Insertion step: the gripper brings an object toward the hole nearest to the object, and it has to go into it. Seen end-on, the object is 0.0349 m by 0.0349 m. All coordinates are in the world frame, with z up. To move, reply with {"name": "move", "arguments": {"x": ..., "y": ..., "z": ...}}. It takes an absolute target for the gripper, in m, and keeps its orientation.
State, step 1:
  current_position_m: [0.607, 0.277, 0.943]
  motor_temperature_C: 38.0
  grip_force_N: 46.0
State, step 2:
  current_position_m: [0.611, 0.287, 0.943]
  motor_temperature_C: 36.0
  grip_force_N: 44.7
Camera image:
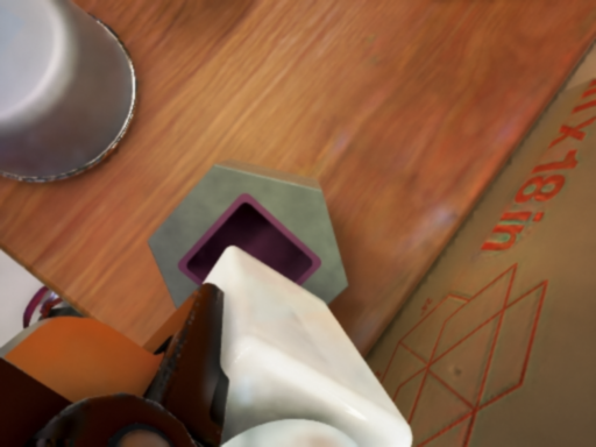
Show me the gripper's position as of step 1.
[0.607, 0.277, 0.943]
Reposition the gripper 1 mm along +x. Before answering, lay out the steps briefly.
Now at [0.611, 0.287, 0.943]
Move by [0.001, 0.000, 0.000]
x: 0.611 + 0.001 = 0.612
y: 0.287 + 0.000 = 0.287
z: 0.943 + 0.000 = 0.943
So: {"name": "move", "arguments": {"x": 0.612, "y": 0.287, "z": 0.943}}
